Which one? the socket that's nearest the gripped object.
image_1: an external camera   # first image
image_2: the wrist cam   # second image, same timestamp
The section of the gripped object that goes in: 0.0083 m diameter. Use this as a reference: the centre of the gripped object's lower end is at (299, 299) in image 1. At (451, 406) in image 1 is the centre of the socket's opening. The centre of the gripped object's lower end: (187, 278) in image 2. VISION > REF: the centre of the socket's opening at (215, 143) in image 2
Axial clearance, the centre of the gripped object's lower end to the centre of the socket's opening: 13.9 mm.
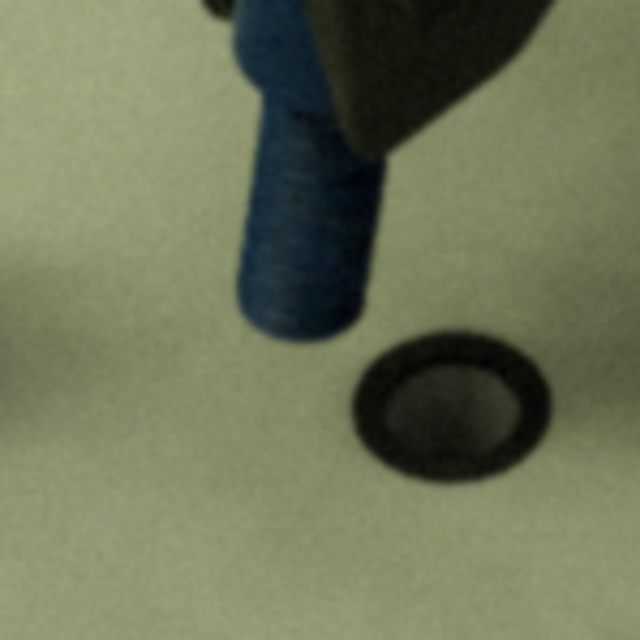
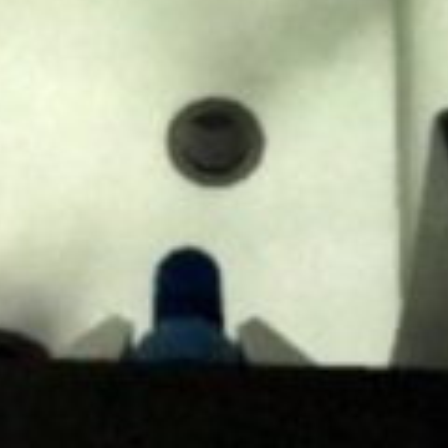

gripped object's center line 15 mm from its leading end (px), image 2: (185, 348)
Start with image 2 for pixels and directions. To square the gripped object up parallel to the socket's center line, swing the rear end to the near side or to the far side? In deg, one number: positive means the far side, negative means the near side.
10
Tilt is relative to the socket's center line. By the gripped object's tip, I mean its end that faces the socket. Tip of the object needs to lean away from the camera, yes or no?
No
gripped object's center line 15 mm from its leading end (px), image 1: (324, 118)
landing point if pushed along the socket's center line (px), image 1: (306, 441)
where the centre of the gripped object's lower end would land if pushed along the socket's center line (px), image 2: (188, 206)
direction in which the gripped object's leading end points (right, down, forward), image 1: [-0.06, 0.70, 0.71]
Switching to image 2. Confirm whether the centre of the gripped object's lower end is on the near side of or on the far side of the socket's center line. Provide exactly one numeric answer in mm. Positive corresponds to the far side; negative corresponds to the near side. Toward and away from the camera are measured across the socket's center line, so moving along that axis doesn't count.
9.1
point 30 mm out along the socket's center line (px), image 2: (219, 305)
